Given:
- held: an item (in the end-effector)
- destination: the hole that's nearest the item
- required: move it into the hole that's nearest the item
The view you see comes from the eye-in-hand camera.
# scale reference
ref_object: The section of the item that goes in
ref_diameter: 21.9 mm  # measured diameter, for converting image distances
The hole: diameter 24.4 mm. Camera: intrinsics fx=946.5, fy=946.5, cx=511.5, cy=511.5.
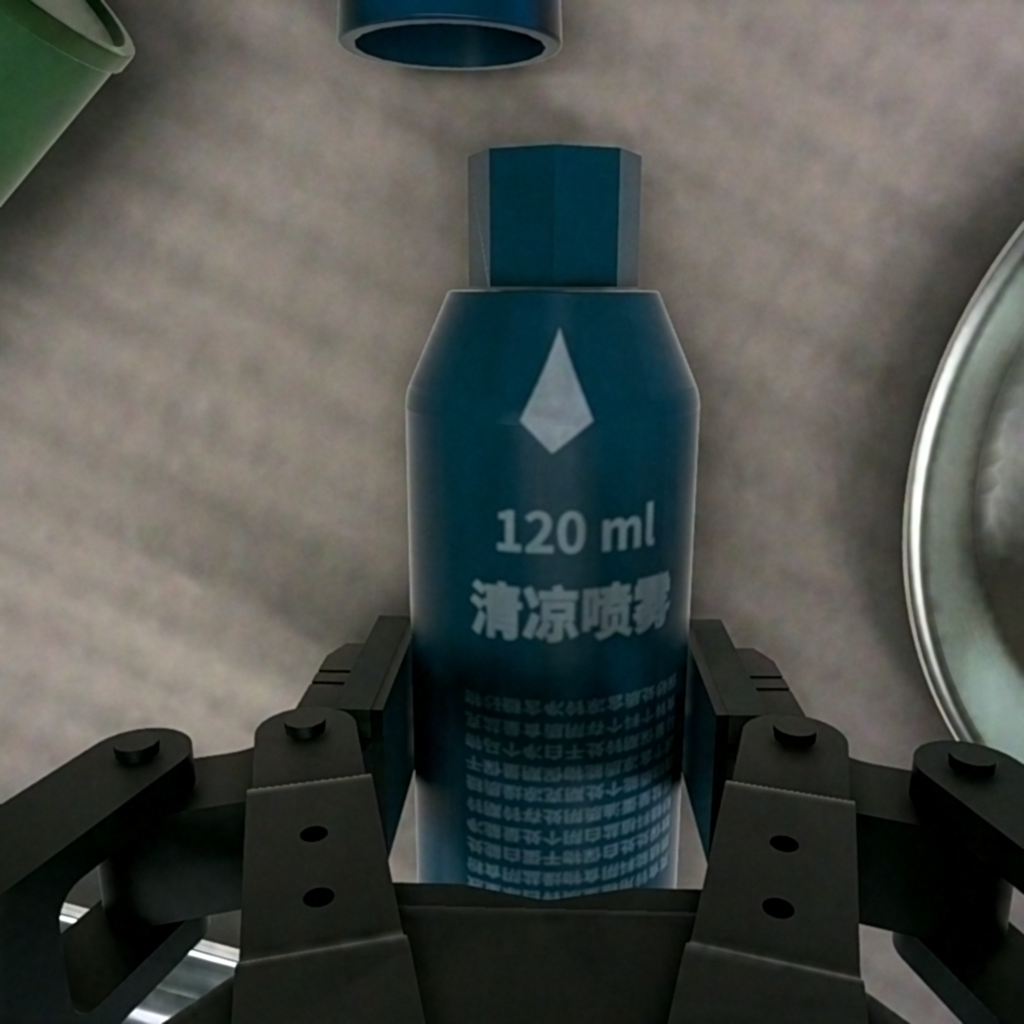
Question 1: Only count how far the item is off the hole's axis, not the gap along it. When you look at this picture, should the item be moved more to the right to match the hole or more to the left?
left
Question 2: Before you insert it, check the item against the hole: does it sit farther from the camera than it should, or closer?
Farther
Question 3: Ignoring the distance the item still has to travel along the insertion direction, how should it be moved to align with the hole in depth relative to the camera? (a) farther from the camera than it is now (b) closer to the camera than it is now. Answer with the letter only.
b
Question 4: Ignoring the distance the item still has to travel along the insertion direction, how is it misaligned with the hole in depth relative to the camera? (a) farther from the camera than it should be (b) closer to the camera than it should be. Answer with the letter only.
a
